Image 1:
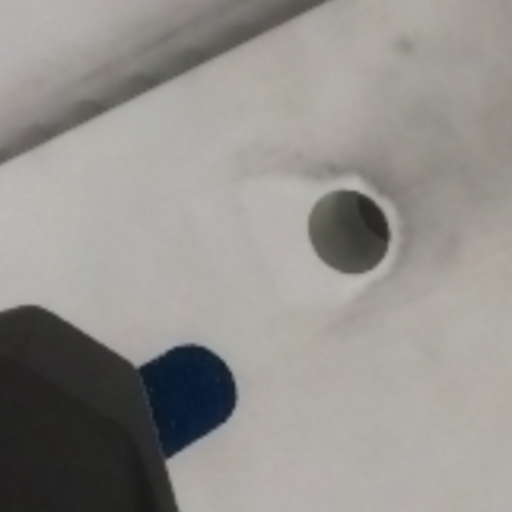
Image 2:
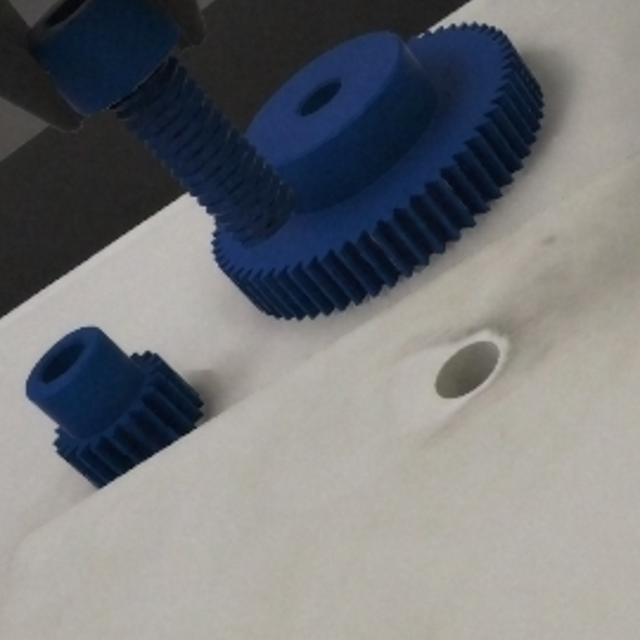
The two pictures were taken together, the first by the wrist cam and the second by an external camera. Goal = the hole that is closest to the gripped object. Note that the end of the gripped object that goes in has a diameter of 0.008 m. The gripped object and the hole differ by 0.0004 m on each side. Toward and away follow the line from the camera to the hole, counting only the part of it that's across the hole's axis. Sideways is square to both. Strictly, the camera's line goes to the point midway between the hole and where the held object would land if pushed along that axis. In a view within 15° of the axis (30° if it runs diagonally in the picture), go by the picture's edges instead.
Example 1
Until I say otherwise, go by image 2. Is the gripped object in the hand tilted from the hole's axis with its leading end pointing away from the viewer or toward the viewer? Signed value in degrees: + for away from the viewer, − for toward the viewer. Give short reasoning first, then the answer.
Leading end at (267, 220)
20 mm back along its center line: (131, 71)
If it were straight, that would be at (134, 69)
The difference has a component of 1.5 px away from the viewer
At about 2.85 px/mm, that's 1.5 / 2.85 = 0.5 mm
Its tail end leans asin(0.5 / 20) = 1° that way, so its leading end points toward the viewer
Answer: -1
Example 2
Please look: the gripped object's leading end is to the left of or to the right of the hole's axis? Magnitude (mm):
left, 6.0 mm
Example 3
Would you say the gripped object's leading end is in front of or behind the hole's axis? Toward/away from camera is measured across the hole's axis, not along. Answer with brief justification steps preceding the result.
Image 2: leading end at (267, 220), hole at (466, 368)
Image 1: leading end at (198, 385), hole at (347, 232)
Let g be the gap along the axis, d the offset away from image 2's camera, and s the offset to the right in image 2
s ≈ -6.0 mm
In image 2 it looks 24.7 mm out along the axis: 0.85 g + 0.53 d + 0.01 s = 24.7
In image 1 it looks 5.0 mm across the axis (down is positive): -0.99 d - 0.16 s = 5.0
Solving: g = 31.7 mm, d = -4.1 mm
Answer: in front
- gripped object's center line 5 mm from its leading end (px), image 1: (171, 401)
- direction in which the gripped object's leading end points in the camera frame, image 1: [0.57, -0.14, 0.81]
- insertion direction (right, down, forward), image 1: [0.54, -0.15, 0.83]
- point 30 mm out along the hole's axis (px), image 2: (312, 184)
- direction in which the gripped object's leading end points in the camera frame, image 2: [0.54, 0.63, 0.55]
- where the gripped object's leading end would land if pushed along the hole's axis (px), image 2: (439, 415)
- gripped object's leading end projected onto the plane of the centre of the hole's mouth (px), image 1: (335, 295)
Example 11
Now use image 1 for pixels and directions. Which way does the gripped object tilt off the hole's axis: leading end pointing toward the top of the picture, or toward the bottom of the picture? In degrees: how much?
0°
